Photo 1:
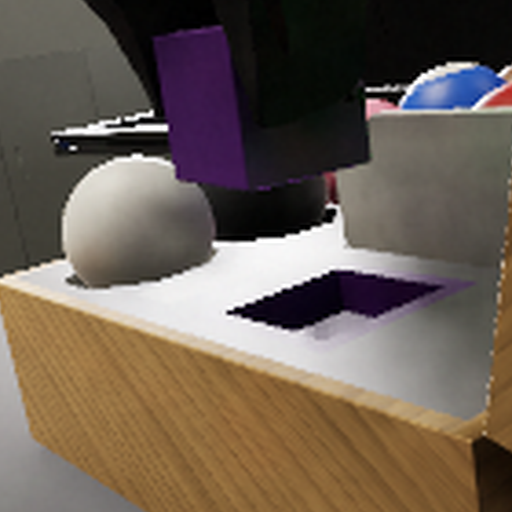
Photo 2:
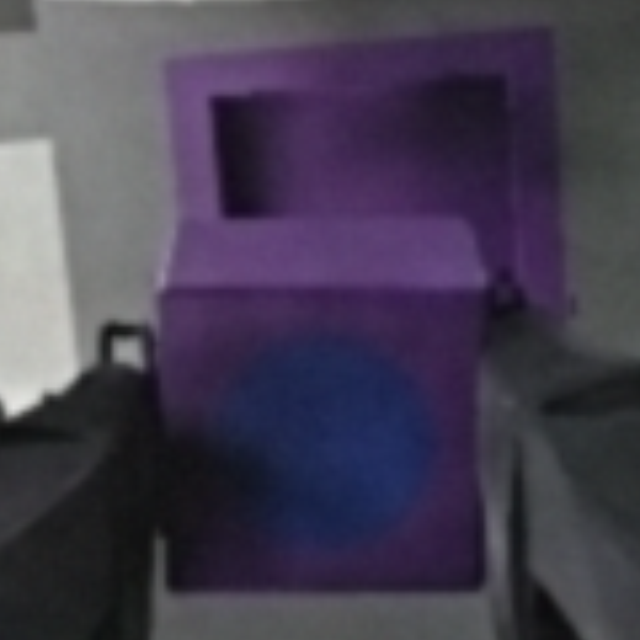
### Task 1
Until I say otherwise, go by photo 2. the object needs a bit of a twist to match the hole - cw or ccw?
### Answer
ccw
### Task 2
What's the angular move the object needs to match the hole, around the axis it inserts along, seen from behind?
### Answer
3.3 degrees counterclockwise
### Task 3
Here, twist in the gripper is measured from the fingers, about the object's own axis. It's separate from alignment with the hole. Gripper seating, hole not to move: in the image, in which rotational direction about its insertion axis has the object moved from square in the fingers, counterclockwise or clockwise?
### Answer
Clockwise
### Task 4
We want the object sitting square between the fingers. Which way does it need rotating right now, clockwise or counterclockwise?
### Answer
It needs rotating counterclockwise, by 2.3°.
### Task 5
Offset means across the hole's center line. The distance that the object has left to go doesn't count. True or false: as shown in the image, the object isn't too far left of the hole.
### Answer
False
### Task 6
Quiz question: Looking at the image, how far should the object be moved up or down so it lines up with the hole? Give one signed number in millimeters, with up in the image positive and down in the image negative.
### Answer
+4.6 mm
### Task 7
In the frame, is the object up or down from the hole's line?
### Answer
It's down from the line in the frame.
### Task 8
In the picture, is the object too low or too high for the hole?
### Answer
It's too low in the picture.
